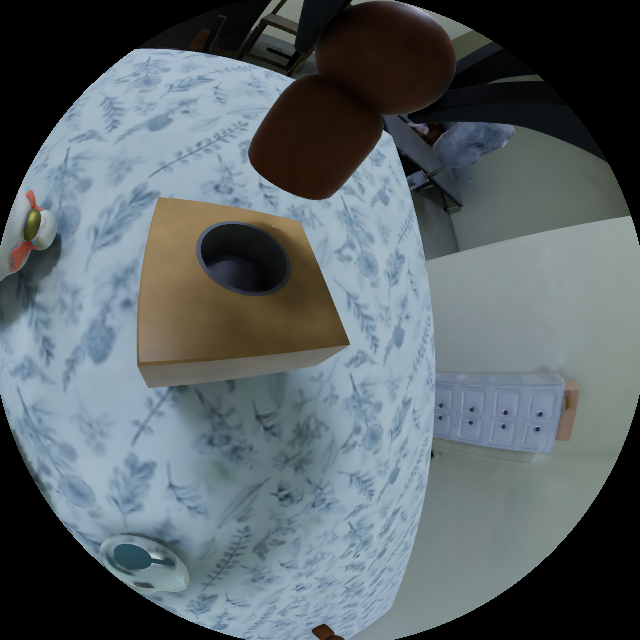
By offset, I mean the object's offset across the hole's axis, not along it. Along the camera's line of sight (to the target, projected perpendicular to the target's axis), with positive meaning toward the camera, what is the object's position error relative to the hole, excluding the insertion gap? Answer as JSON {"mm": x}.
{"mm": -11}
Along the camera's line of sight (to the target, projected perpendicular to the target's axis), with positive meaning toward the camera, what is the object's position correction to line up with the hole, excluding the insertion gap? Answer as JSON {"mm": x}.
{"mm": 11}
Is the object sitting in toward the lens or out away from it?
out
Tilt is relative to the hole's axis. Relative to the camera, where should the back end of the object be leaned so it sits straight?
Away from the camera
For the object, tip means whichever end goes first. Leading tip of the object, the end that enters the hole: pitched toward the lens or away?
Away
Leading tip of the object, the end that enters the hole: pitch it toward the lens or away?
Toward the lens
